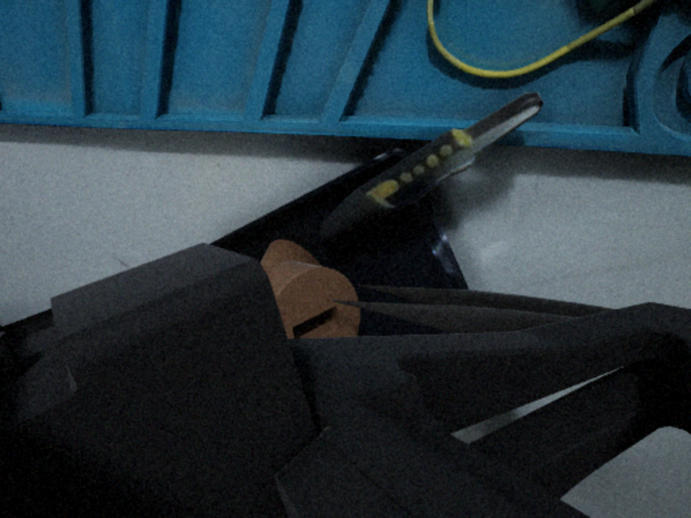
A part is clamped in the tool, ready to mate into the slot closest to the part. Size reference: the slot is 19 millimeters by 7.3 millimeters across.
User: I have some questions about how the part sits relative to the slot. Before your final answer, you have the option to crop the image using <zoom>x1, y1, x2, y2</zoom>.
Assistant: <zoom>250, 190, 520, 460</zoom>
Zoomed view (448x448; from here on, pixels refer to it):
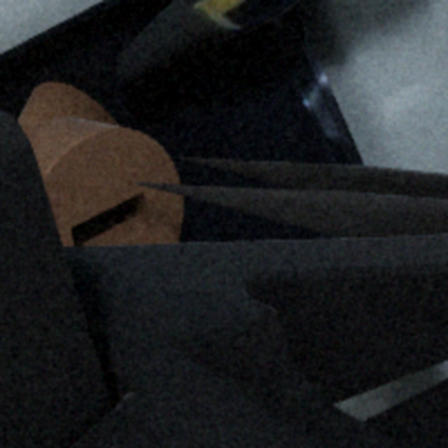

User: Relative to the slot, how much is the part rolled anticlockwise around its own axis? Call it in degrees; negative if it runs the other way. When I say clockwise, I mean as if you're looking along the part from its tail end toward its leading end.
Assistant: 0

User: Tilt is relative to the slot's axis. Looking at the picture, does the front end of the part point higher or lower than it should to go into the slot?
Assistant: lower

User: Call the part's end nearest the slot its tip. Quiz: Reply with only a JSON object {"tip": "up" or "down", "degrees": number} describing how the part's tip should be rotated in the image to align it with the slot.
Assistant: {"tip": "up", "degrees": 5}

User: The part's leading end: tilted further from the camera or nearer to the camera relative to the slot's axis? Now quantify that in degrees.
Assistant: nearer, 6°

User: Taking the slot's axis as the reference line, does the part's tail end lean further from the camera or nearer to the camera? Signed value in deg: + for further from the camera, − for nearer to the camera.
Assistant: 6

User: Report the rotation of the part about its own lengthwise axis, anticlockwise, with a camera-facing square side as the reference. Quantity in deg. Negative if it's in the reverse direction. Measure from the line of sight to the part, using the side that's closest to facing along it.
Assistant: 28

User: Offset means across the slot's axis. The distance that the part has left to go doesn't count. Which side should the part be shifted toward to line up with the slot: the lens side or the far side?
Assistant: the lens side

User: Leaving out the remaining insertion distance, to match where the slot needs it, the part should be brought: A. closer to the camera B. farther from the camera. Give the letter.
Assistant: A

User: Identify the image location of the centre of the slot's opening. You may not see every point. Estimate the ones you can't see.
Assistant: (111, 225)

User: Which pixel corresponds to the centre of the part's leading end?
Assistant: (158, 169)

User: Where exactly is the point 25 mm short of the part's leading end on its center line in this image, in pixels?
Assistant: (263, 186)

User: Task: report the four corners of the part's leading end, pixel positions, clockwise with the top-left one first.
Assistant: (135, 181), (179, 155), (180, 159), (136, 184)

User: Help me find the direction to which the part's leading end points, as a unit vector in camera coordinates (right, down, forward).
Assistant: [-0.74, -0.06, 0.67]

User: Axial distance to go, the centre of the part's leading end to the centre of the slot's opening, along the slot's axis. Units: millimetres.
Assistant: 6 mm

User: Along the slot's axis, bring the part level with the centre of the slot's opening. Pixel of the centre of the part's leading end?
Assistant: (140, 164)

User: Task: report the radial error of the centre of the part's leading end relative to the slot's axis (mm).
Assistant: 14 mm
